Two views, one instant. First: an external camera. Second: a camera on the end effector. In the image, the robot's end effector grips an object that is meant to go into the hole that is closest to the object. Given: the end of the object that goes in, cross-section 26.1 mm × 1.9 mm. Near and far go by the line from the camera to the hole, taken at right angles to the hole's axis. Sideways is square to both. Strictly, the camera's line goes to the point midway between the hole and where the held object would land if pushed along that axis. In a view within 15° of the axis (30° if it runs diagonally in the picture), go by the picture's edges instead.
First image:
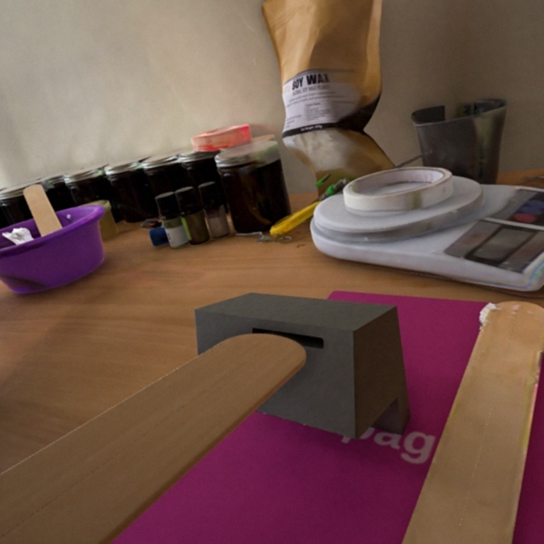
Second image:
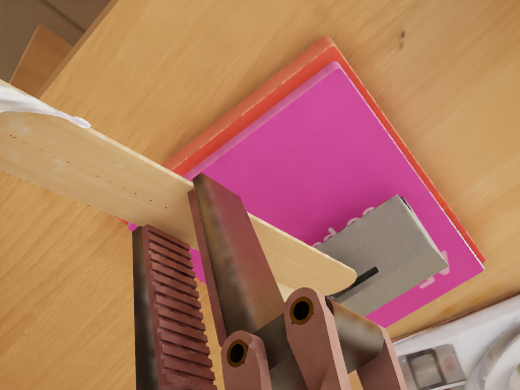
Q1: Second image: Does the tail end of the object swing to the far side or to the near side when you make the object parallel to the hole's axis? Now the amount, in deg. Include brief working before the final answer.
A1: Leading end at [343, 288]
50 mm back along its center line: [285, 261]
If it were straight, that would be at [296, 262]
The difference has a component of 10.3 px to the far side
At about 2.06 px/mm, that's 10.3 / 2.06 = 5.0 mm
Its tail end leans asin(5.0 / 50) = 6° that way, so its leading end points to the near side
Final answer: near side, 6°
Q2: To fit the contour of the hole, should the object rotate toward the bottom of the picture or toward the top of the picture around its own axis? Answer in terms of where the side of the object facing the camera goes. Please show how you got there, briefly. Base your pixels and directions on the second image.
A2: Across its leading end, its midline runs from [332, 293] to [353, 283]
Matched to the hole, that would run from [333, 295] to [352, 281]
So it's rolled about 7° toward the bottom of the picture
Final answer: up
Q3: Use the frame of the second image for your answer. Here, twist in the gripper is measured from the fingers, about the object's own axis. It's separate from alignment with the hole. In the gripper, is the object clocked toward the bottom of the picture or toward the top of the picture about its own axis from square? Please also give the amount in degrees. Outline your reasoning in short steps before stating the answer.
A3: Across its leading end, its midline runs from [332, 293] to [353, 283]
Square in the fingers, that would run from [333, 294] to [353, 281]
So it's rolled about 6° toward the bottom of the picture
Final answer: down, 6°
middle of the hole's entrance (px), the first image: [286, 337]
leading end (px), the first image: [281, 338]
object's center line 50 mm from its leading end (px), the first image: [166, 420]
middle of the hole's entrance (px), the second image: [354, 283]
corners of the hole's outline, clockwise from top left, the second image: [329, 294], [375, 265], [379, 271], [332, 300]
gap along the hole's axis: 8.6 mm
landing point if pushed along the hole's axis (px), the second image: [349, 292]
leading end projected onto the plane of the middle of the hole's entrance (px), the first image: [296, 331]
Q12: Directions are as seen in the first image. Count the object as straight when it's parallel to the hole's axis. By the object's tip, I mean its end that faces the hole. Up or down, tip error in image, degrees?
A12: Up 6°
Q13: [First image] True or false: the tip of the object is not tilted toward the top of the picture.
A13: False
